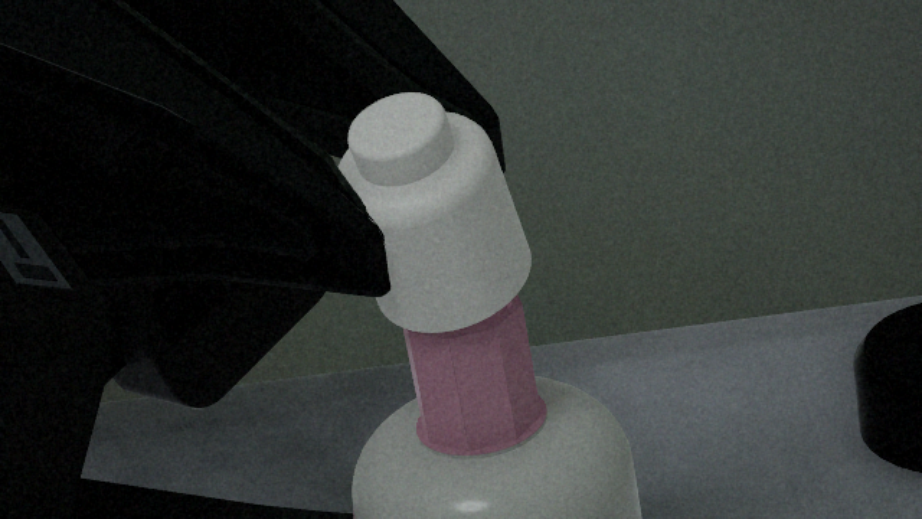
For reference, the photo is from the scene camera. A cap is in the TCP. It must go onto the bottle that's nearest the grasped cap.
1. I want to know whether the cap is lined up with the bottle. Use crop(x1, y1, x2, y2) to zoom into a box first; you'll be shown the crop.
crop(350, 20, 710, 380)
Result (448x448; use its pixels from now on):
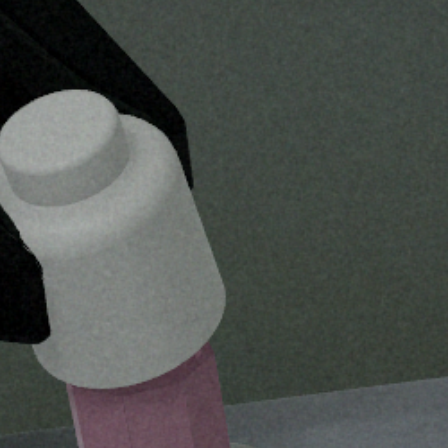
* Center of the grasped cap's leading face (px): [128, 316]
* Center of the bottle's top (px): [136, 356]
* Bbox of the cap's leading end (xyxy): [32, 248, 225, 388]
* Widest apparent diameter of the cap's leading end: 201 px
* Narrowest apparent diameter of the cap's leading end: 129 px
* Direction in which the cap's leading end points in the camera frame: [0.27, 0.72, 0.64]
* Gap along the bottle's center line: 5 mm
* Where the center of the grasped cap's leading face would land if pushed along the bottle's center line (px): [135, 355]
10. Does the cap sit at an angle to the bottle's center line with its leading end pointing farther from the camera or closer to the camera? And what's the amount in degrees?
Farther, 14°
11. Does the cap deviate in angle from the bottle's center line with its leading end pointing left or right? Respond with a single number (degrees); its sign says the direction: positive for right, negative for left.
8
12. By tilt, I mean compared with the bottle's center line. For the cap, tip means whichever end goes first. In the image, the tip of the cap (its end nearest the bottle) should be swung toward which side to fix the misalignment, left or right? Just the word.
left
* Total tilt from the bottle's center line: 16°
